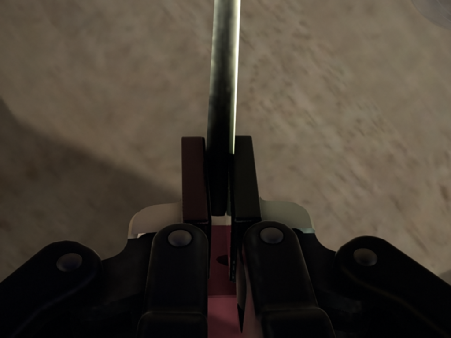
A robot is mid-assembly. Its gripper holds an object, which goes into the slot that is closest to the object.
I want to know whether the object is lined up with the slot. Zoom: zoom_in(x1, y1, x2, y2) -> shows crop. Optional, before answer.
zoom_in(110, 130, 300, 320)
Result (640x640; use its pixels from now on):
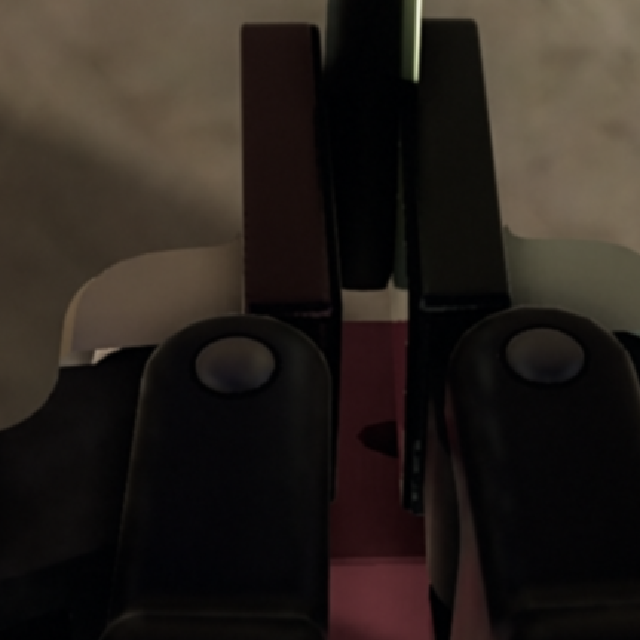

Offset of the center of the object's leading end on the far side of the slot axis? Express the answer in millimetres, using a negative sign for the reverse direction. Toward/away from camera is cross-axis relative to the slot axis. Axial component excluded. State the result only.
-2.6

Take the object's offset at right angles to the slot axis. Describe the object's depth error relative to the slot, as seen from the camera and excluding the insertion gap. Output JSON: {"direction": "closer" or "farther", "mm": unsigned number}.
{"direction": "closer", "mm": 2.6}

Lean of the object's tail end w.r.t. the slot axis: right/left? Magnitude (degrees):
0.3 degrees right

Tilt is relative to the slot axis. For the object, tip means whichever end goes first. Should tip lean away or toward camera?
toward

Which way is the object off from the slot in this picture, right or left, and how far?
Left, 6.2 mm
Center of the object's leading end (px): (360, 287)
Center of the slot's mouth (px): (423, 440)
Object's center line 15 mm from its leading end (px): (367, 142)
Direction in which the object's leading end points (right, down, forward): [-0.05, 0.82, 0.57]
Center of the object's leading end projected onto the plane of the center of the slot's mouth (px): (352, 455)
